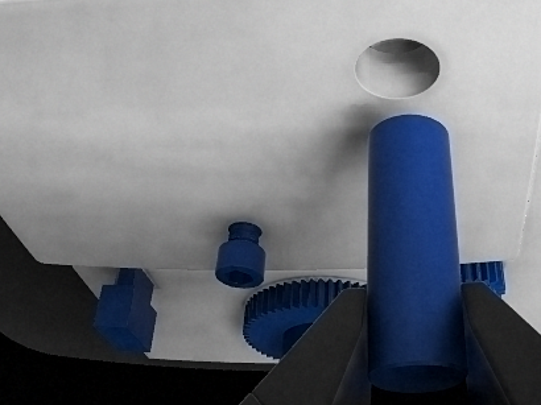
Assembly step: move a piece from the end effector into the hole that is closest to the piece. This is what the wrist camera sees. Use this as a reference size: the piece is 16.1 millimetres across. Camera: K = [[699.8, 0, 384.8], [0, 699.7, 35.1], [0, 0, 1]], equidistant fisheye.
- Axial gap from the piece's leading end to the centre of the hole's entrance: 10.5 mm
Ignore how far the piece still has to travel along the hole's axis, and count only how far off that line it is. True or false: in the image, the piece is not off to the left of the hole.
True
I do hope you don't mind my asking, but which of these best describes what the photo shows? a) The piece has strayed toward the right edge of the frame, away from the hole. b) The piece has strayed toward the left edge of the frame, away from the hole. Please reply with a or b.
a
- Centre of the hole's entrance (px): x=397, y=70
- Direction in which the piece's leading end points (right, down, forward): [-0.01, -0.69, 0.72]
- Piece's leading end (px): x=408, y=138
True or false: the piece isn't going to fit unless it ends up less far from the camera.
True
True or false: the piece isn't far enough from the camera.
False
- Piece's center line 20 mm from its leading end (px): x=412, y=224
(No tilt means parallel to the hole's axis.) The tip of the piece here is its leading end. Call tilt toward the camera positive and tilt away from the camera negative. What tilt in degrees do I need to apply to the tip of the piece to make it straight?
-2°
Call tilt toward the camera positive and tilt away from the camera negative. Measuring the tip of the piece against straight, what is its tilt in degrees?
+2°
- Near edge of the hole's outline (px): x=395, y=39
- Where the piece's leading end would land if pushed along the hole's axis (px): x=406, y=99
